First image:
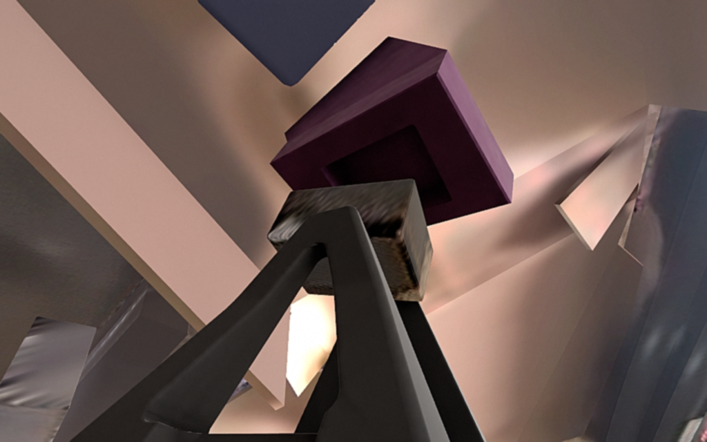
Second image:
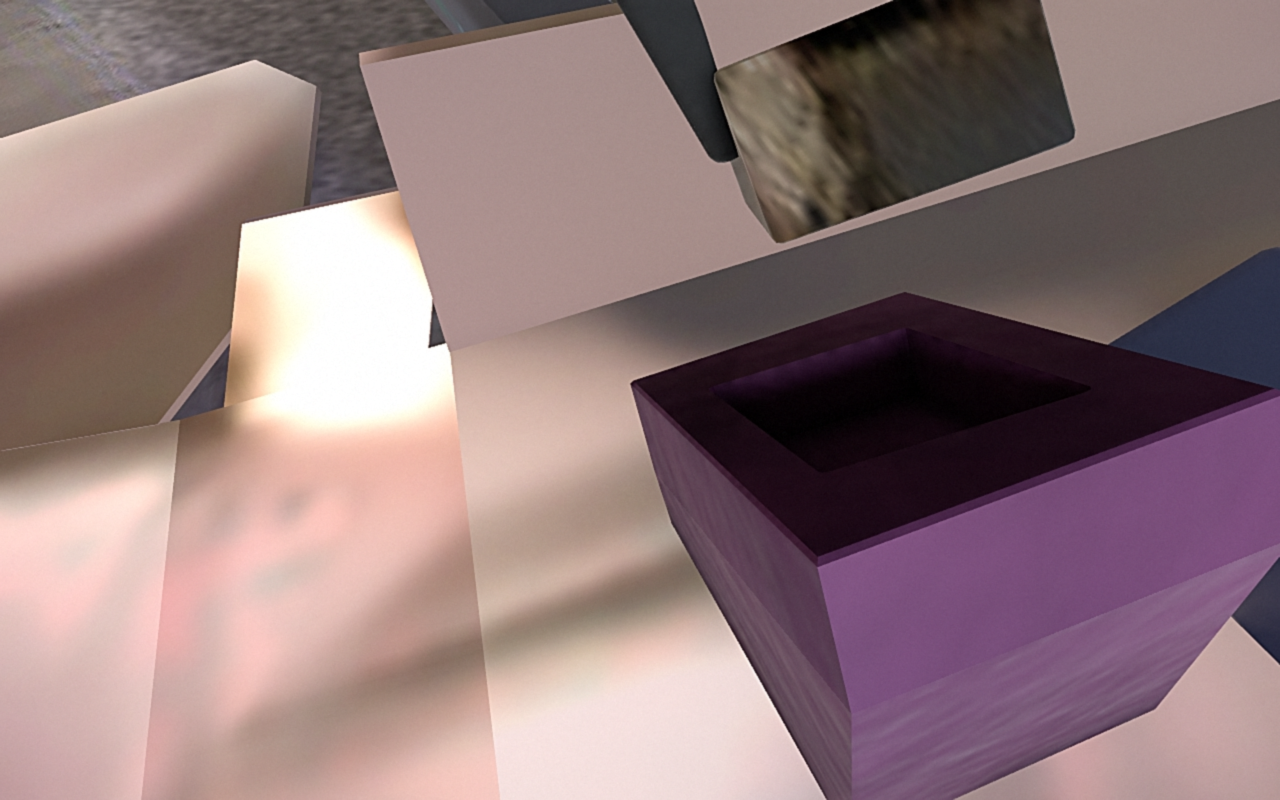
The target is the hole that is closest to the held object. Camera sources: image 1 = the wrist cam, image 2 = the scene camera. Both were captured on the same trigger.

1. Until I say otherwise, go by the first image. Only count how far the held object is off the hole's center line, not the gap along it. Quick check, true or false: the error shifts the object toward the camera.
True
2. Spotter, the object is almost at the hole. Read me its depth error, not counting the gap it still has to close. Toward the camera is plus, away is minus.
+6 mm
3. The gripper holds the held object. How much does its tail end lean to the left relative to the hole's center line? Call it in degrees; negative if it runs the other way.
-3
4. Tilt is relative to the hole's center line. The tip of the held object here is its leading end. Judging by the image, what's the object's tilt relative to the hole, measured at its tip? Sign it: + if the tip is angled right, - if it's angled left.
-3°
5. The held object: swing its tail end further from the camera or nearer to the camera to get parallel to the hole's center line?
Nearer
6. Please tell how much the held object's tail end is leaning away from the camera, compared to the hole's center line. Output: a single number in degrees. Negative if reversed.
+5
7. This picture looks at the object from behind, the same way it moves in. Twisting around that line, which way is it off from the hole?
Clockwise.
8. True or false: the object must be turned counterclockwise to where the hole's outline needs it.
True
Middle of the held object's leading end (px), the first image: (363, 219)
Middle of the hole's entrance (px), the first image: (384, 183)
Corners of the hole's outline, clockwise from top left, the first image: (315, 169), (412, 123), (459, 198), (363, 228)
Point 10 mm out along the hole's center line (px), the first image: (376, 199)
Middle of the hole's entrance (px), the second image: (872, 388)
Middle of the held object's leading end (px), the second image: (881, 182)
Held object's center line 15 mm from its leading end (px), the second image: (847, 64)
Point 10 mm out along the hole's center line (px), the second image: (859, 320)
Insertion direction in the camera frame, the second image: [0.26, 0.92, 0.29]
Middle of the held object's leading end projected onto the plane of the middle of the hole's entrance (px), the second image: (918, 383)
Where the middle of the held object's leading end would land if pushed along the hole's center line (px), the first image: (385, 170)
